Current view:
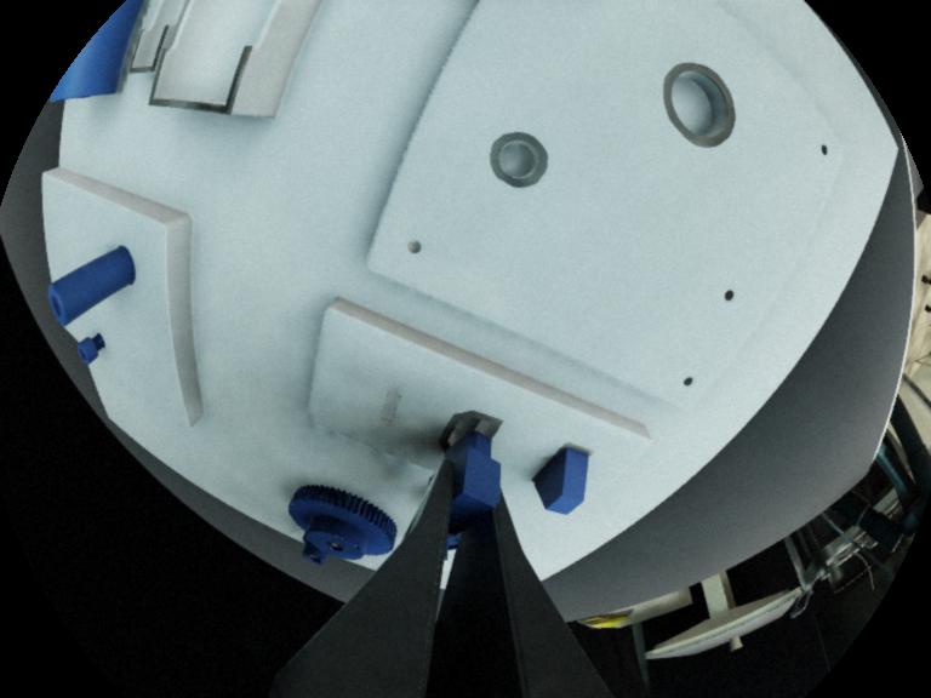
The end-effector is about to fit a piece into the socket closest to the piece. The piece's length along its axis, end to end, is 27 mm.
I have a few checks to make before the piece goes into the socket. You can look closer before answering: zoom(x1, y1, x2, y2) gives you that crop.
zoom(370, 370, 530, 530)
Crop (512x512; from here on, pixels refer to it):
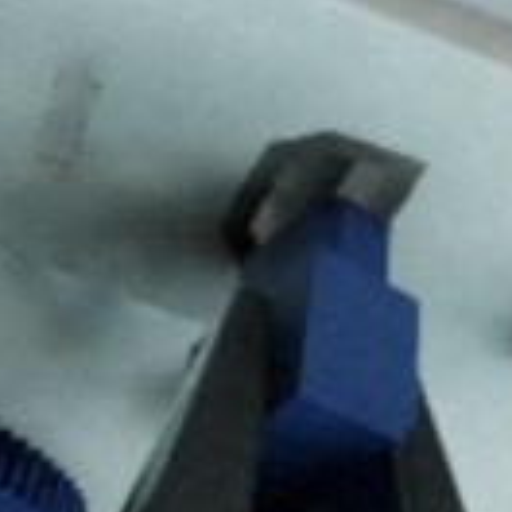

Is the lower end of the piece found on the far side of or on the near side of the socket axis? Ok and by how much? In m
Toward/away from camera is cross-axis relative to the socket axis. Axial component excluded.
far side, 0.0019 m

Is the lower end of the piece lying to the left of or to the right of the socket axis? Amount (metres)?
right, 0.0003 m

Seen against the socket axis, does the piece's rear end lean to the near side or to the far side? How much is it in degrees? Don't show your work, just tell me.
near side, 1 degree

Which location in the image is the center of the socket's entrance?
(311, 214)

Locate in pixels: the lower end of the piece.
(309, 247)

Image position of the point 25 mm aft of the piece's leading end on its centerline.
(285, 452)

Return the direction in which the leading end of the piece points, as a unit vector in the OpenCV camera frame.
[0.09, -0.50, 0.86]

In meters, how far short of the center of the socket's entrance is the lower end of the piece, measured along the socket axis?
0.0029 m

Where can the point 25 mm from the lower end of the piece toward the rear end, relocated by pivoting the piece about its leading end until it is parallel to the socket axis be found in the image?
(283, 454)

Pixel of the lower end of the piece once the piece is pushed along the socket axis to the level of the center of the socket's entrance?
(312, 227)
